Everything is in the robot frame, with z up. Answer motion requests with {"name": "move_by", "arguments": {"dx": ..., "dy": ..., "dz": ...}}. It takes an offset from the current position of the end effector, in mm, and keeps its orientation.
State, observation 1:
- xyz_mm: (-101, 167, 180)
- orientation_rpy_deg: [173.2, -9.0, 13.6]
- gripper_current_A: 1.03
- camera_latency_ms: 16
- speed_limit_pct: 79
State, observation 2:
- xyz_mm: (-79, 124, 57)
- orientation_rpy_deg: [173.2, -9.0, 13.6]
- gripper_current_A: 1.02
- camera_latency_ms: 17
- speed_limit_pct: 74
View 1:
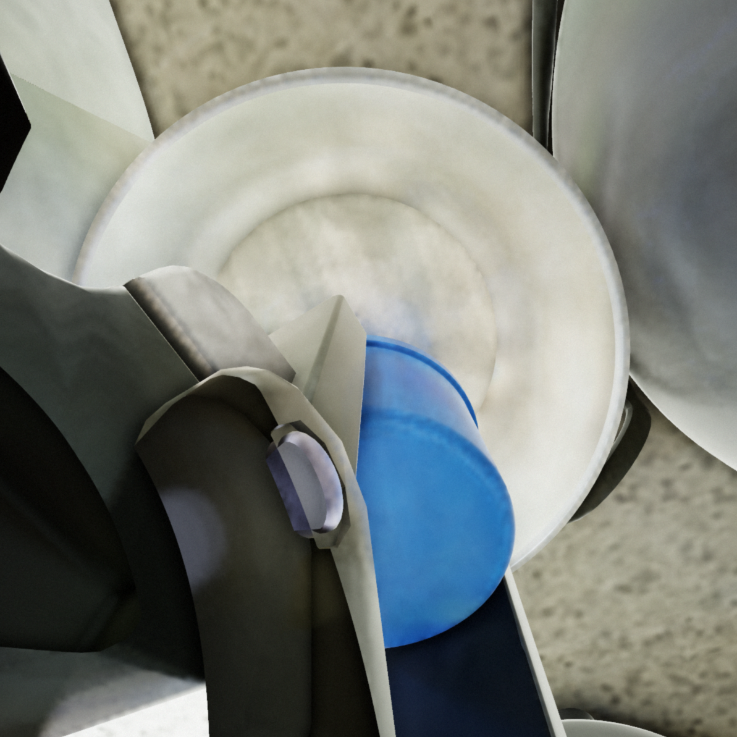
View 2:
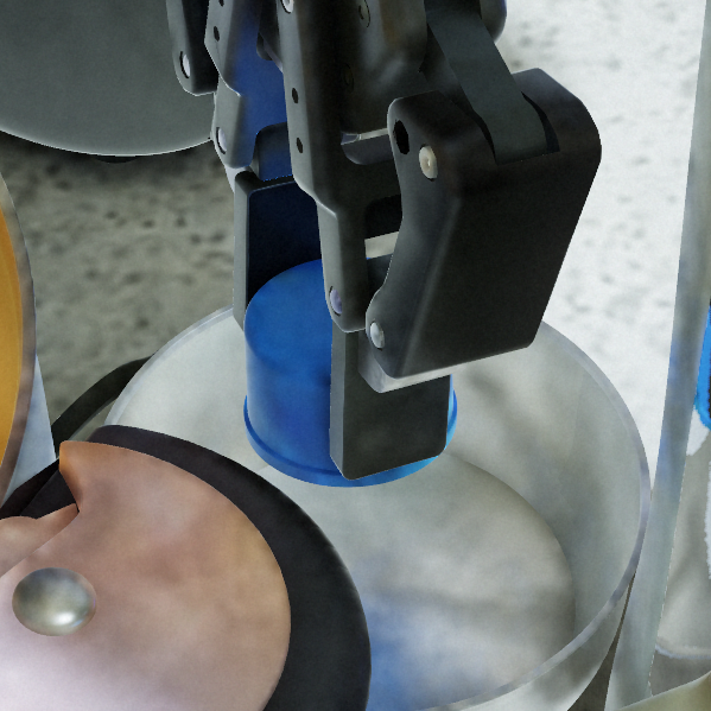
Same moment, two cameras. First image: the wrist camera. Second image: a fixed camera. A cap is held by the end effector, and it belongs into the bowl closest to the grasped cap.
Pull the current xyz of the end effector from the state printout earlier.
(-79, 124, 57)
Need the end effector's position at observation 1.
(-101, 167, 180)
